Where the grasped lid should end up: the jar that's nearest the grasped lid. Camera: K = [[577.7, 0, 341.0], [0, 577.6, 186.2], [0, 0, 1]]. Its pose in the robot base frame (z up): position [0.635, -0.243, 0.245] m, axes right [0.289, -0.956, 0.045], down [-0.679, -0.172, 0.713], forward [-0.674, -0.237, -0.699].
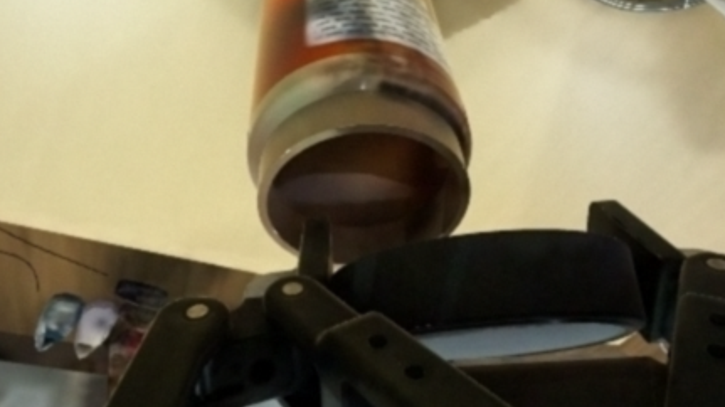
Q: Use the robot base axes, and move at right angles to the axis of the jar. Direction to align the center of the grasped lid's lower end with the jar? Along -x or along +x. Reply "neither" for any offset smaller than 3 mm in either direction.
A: -x
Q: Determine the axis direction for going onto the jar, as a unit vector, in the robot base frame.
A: [0.00, 0.00, -1.00]
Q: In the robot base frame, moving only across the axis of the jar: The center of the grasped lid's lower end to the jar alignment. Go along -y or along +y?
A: +y
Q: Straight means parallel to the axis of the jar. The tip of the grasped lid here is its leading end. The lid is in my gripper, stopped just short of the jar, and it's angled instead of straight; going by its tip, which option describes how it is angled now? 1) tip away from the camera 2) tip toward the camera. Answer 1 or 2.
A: 2
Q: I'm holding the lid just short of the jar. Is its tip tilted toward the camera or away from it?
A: Toward the camera.
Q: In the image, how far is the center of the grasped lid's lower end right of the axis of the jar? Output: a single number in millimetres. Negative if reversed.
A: 27
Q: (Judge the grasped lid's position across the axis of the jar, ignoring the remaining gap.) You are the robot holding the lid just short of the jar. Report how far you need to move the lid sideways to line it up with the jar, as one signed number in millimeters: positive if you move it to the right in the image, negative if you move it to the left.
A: -27 mm
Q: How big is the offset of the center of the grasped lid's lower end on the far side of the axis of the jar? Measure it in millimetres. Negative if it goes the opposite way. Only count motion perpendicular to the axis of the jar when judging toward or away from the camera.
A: -6
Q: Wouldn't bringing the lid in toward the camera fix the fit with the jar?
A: No
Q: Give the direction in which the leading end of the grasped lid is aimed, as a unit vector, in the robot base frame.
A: [0.35, 0.12, -0.93]
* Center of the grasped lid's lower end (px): (472, 274)
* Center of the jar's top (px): (364, 206)
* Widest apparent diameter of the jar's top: 213 px
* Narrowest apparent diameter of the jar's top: 145 px
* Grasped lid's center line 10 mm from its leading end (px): (477, 314)
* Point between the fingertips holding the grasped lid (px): (452, 226)
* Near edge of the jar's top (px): (344, 126)
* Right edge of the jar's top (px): (471, 189)
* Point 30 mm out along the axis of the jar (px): (372, 287)
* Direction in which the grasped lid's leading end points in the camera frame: [-0.06, -0.92, 0.38]
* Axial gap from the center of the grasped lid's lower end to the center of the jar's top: 35 mm
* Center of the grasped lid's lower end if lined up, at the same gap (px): (373, 303)
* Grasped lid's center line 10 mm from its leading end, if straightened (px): (480, 308)
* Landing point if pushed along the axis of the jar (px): (448, 178)
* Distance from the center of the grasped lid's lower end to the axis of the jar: 27 mm
